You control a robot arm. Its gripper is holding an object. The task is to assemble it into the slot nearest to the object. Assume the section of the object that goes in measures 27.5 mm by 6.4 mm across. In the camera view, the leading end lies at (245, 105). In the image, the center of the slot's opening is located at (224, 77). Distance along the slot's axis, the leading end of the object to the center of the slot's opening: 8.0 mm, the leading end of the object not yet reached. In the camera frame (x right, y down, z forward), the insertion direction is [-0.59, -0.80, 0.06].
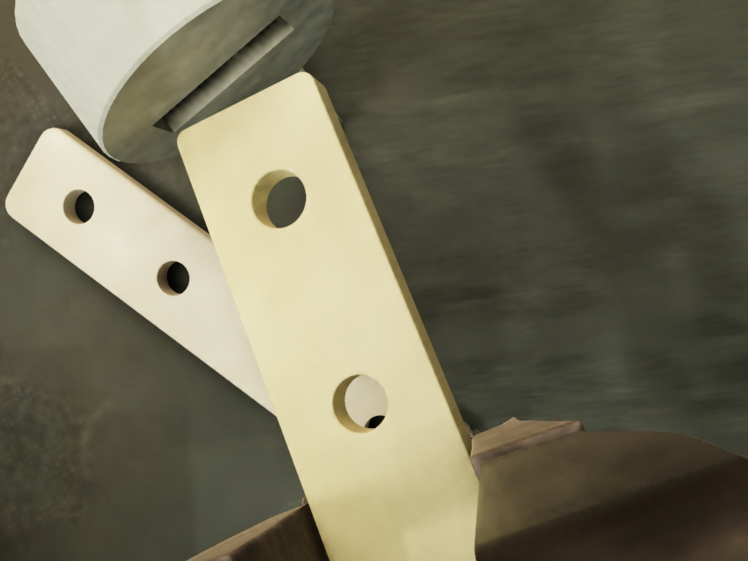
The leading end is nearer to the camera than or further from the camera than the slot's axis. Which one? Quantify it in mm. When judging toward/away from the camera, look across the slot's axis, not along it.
Nearer, 4.0 mm
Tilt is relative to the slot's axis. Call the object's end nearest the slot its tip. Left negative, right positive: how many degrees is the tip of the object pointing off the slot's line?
15°
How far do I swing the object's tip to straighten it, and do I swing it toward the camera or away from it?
6°, toward the camera
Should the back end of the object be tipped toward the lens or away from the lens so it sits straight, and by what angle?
Away from the lens, 6°
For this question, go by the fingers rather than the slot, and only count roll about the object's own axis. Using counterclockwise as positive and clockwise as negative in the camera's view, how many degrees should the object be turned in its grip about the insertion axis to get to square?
-3°
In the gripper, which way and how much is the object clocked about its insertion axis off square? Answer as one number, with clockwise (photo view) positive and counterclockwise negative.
-3°
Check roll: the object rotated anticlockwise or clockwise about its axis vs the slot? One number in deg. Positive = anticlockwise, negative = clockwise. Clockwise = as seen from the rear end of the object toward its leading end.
+2
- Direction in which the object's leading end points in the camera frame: [-0.36, -0.92, 0.16]
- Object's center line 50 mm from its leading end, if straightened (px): (415, 334)
